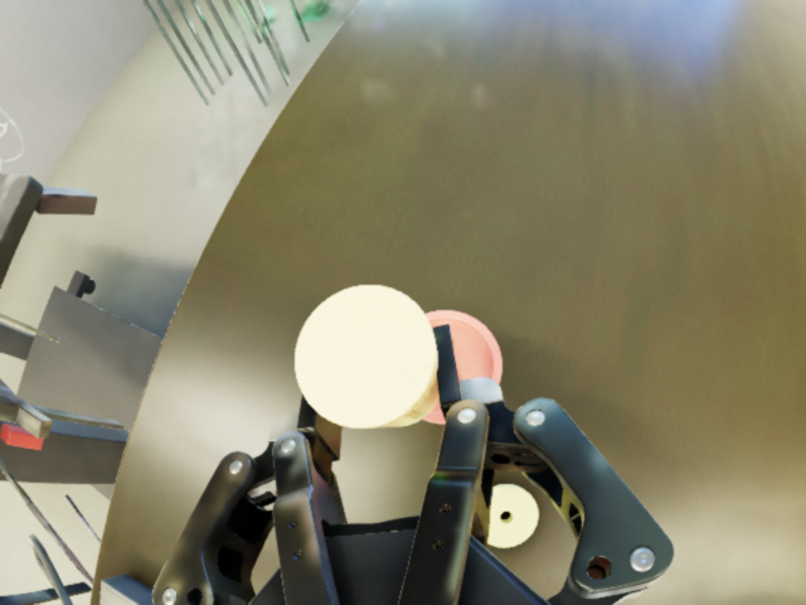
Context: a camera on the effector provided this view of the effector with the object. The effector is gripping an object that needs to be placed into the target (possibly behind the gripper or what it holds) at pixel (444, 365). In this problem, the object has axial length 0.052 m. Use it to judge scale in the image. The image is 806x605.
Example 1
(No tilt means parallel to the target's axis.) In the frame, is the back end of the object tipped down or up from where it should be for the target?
up
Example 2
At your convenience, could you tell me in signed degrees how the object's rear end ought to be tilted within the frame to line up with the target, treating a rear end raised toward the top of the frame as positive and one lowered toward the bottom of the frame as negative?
-1.7°
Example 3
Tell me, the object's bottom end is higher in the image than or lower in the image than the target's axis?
lower
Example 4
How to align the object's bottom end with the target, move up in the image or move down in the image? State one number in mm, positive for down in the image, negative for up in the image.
-10
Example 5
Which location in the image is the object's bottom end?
[398, 382]
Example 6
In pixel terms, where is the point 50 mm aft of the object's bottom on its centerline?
[363, 355]
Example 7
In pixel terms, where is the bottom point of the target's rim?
[445, 414]
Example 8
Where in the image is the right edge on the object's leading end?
[443, 381]
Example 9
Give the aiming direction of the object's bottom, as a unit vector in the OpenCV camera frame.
[0.21, 0.35, 0.91]
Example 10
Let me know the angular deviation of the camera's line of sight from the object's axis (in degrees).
16.3°
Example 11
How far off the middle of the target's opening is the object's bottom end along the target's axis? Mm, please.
Hard to tell when looking along the axis: about 13 to 33 mm. A look from the side would help.
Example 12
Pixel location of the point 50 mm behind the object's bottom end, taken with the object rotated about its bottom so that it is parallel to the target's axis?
[375, 359]
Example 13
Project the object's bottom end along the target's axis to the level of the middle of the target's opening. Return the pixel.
[404, 388]
